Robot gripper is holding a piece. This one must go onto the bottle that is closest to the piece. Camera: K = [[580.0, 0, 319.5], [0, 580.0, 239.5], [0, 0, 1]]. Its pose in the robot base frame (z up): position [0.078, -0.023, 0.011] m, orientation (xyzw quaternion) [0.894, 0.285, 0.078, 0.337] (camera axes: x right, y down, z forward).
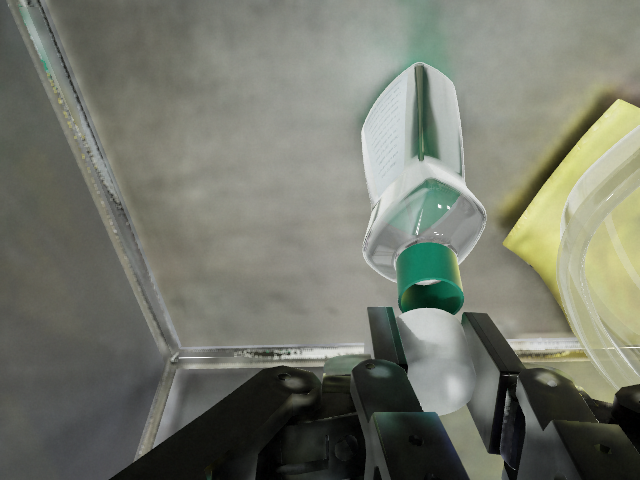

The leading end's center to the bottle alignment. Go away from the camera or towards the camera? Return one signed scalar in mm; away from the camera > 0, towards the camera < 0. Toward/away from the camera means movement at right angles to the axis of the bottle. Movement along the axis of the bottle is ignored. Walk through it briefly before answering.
Leading end at (423, 338), bottle at (430, 301)
Gap along the axis ≈ 17.2 mm
Pushed straight on, it lands at (418, 294)
Its miss has a component of 7.8 px towards the camera
Scale that way ≈ 2.26 px/mm
Offset = 7.8 / 2.26 = 3.5 mm
Answer: 3.5
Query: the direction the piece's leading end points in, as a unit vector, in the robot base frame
[0.02, -0.11, -0.99]
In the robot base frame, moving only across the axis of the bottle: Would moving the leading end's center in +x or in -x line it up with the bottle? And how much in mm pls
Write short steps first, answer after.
Move right ≈ 3.4 mm, along [0.70, 0.71, 0.00]
Move away from the camera ≈ 3.4 mm, along [0.71, -0.70, 0.00]
x: 3.4 × 0.7 + 3.4 × 0.71 = 4.8 mm
Answer: +x, 4.8 mm
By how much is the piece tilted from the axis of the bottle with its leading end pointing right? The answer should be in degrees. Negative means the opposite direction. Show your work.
Leading end at (423, 338)
10 mm back along its center line: (428, 364)
If it were straight, that would be at (426, 366)
The difference has a component of 2.5 px right
At about 3.75 px/mm, that's 2.5 / 3.75 = 0.7 mm
Its rear end leans asin(0.7 / 10) = 4° that way, so its leading end points left
Answer: -4
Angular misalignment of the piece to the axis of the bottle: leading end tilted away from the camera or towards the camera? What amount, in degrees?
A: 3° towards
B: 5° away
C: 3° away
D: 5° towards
B
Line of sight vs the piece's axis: 45°
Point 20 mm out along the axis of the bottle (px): (437, 352)
